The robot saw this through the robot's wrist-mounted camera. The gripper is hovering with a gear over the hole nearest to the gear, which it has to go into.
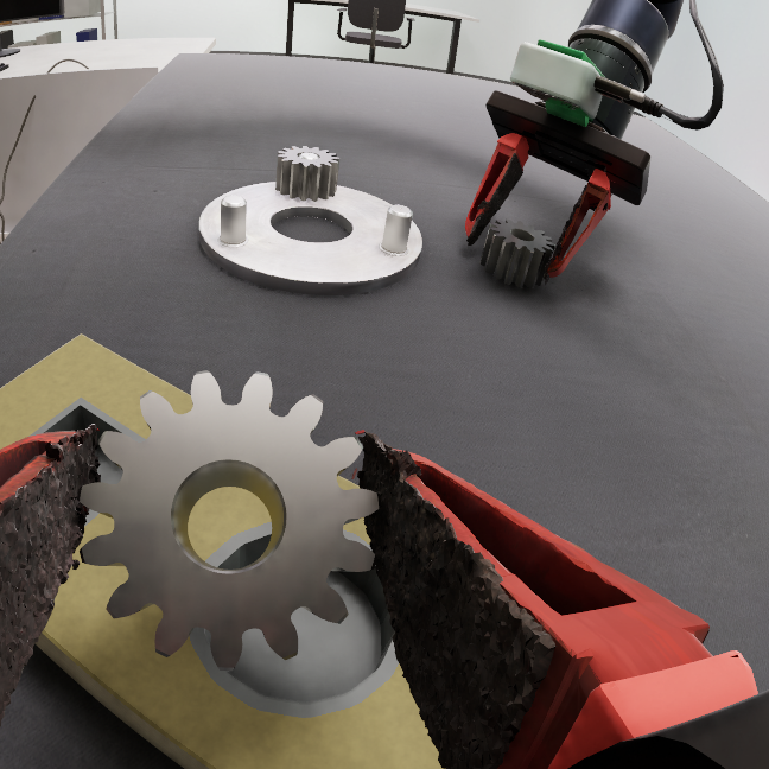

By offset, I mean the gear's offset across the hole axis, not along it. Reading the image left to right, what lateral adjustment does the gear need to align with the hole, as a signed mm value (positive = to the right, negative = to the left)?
+16.0 mm
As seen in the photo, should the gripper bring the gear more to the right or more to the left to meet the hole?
It should bring it more to the right.
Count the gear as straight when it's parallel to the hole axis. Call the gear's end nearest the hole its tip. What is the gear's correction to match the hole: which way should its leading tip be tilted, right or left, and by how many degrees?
Right, 4 degrees
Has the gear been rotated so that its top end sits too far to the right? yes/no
yes
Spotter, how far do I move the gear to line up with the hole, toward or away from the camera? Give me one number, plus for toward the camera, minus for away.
-2.5 mm
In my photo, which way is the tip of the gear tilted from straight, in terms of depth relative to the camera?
Away from the camera
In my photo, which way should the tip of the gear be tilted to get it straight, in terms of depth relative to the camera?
Toward the camera
